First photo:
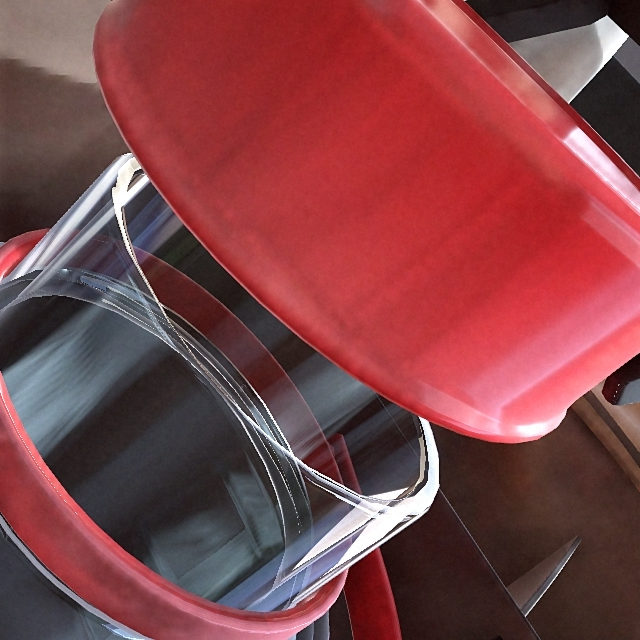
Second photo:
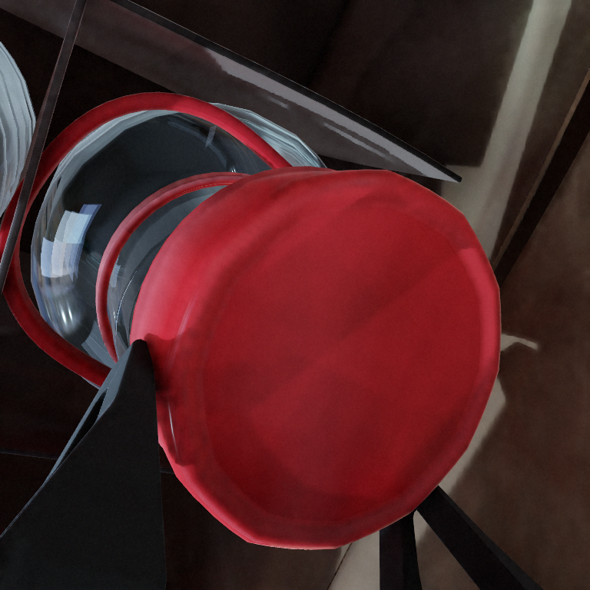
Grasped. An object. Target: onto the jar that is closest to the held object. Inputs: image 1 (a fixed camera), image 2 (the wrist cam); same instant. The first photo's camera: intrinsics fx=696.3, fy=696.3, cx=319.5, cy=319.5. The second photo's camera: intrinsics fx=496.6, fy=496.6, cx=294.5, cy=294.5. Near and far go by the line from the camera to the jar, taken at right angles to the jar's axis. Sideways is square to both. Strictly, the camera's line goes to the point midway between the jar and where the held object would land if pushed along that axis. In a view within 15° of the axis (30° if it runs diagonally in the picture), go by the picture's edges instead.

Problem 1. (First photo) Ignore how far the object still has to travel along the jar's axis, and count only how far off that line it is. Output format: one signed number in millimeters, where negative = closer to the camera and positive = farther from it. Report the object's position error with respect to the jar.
-9.7
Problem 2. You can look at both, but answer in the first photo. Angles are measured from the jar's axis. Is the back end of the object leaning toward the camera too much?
Yes
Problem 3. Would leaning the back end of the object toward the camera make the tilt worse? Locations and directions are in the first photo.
Yes
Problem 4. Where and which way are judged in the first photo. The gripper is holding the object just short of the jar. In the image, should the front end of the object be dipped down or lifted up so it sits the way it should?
up
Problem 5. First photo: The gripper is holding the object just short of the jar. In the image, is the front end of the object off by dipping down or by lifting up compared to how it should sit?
down
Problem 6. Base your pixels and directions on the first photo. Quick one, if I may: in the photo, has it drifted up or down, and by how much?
Up, 9.0 mm
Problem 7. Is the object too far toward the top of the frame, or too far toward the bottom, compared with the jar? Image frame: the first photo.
Too far toward the top
